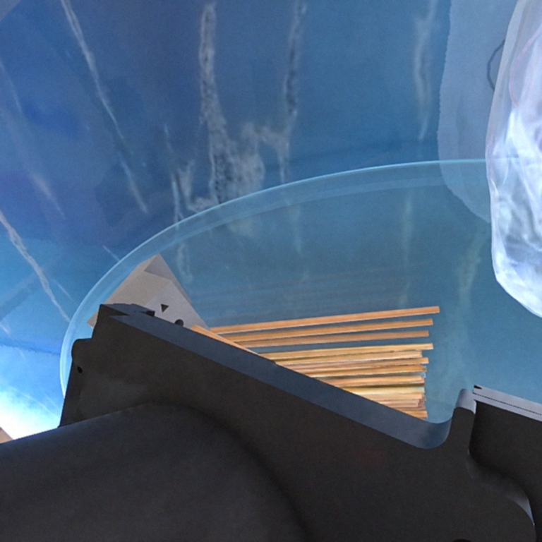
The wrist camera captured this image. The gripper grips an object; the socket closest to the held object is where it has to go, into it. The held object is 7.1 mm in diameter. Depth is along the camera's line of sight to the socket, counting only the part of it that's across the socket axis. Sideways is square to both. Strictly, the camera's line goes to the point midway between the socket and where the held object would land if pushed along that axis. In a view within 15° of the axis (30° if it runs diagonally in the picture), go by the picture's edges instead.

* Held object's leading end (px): [194, 329]
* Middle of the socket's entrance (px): [178, 324]
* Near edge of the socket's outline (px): [174, 322]
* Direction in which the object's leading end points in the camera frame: [-0.70, -0.15, 0.70]
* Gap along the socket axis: 0.0151 m
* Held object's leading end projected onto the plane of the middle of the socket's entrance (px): [183, 324]
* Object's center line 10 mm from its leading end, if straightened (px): [202, 333]

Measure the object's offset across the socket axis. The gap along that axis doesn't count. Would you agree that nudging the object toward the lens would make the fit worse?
No

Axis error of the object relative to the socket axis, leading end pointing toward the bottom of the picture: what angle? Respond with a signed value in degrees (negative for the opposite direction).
0
